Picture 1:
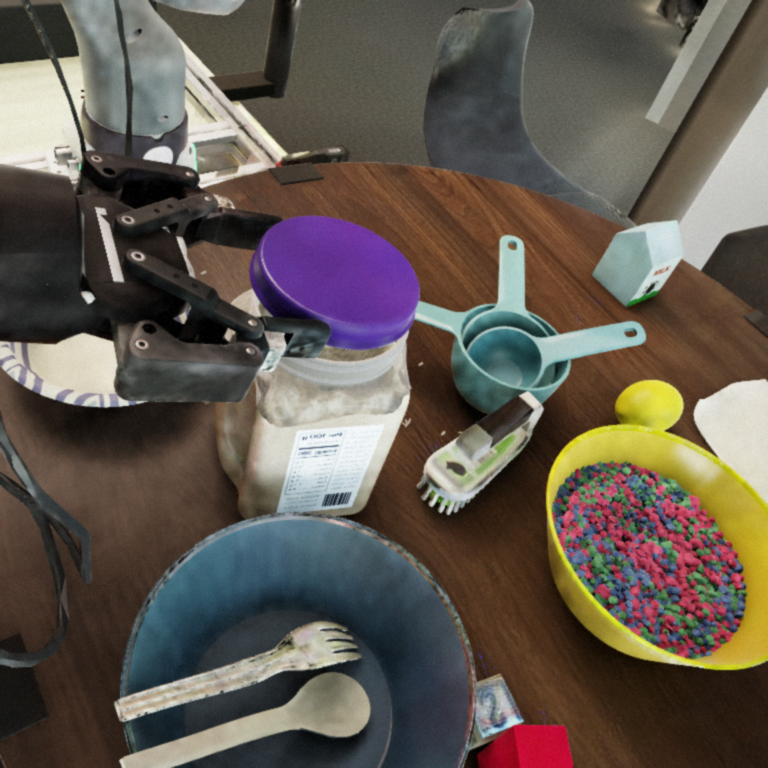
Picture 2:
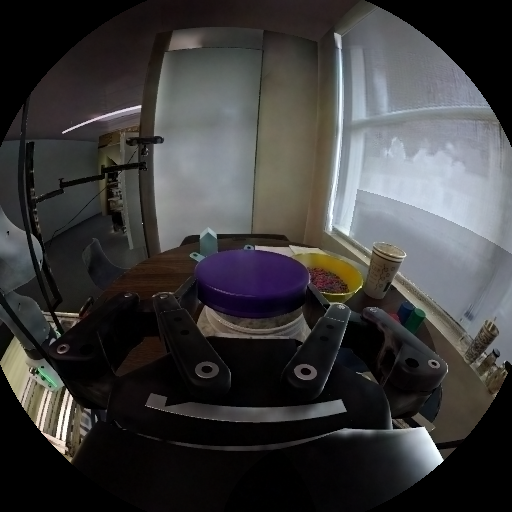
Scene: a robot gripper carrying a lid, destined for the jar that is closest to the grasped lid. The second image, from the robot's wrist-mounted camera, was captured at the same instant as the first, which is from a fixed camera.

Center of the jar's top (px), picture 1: (333, 305)
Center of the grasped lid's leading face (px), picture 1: (334, 287)
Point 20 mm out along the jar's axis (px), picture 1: (340, 278)
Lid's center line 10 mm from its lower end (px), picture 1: (339, 273)
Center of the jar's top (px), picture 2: (258, 291)
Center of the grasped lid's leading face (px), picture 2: (251, 282)
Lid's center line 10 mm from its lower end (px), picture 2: (252, 271)
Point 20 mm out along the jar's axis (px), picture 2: (259, 271)
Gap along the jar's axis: 8.0 mm
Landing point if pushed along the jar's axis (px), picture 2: (251, 290)
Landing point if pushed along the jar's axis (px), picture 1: (331, 297)

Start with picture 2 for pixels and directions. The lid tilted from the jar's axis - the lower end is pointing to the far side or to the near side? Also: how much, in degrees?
6 degrees to the near side

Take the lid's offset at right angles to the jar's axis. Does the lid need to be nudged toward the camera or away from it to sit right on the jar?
Toward it

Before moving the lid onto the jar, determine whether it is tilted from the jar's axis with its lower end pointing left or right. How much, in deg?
0 degrees

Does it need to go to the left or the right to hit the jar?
right
